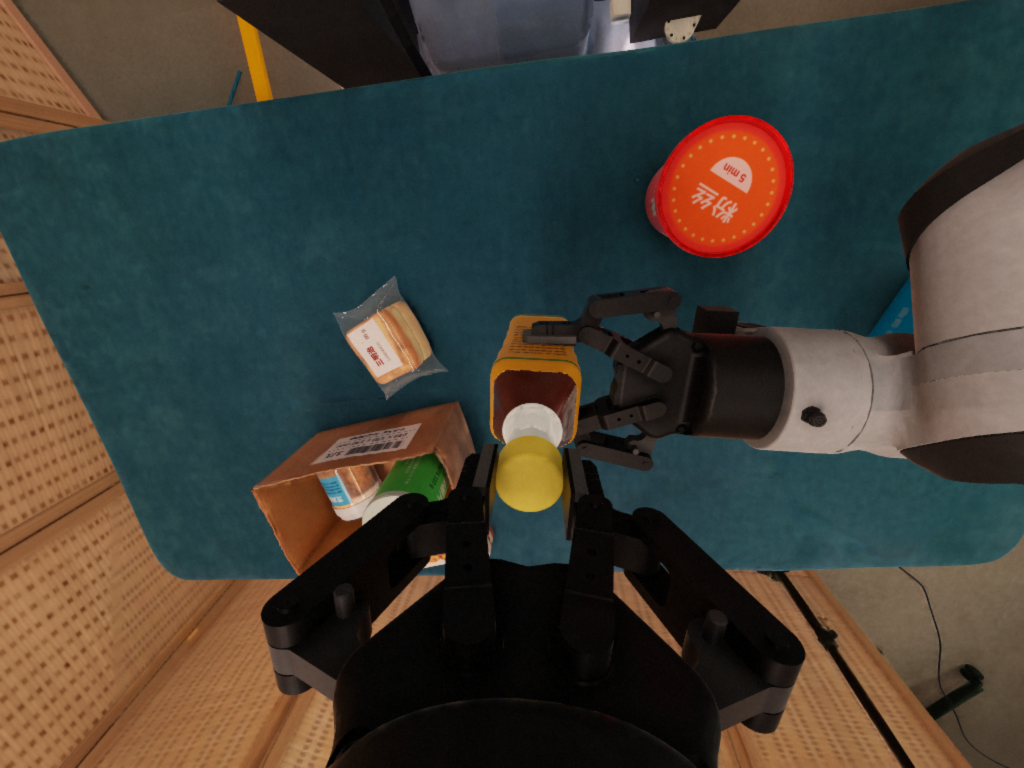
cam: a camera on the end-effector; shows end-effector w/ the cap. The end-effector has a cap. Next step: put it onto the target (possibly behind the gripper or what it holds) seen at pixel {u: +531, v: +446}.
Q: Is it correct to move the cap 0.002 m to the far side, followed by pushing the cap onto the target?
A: No. That move goes the wrong way. Move the cap 0.002 m to the near side. Then push it straight on.
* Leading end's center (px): [530, 464]
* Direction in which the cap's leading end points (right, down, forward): [0.07, -0.35, 0.93]
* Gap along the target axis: 0.013 m
